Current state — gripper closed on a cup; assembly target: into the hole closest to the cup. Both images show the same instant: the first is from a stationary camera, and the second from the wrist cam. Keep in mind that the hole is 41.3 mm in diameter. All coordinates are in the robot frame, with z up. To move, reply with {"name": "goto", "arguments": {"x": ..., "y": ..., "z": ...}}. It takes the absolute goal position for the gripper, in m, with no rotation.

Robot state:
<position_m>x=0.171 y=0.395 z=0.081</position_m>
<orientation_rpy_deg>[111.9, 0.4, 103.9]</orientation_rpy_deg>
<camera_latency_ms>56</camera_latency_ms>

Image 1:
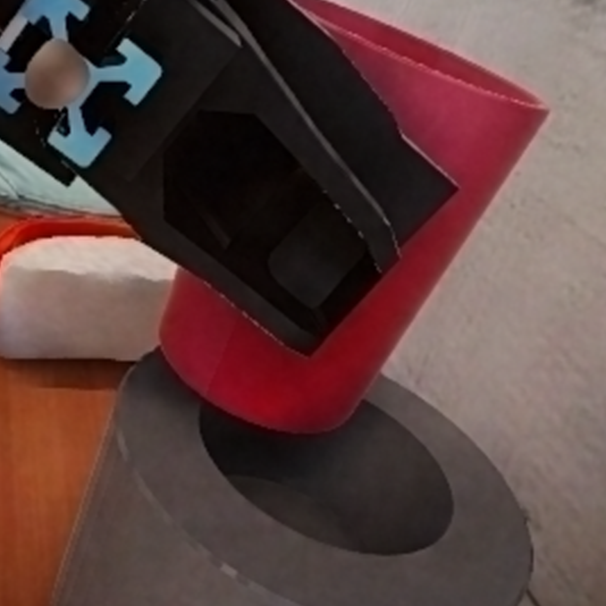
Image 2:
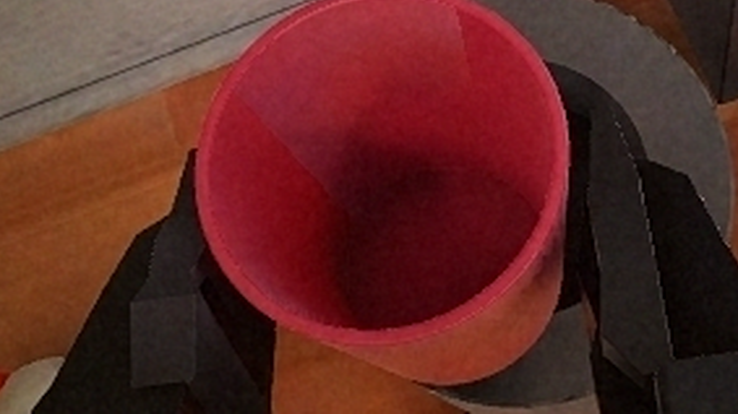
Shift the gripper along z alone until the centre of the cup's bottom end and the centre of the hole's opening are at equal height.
{"name": "goto", "arguments": {"x": 0.171, "y": 0.395, "z": 0.076}}

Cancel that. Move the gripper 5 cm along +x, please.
{"name": "goto", "arguments": {"x": 0.221, "y": 0.395, "z": 0.081}}

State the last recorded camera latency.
56 ms
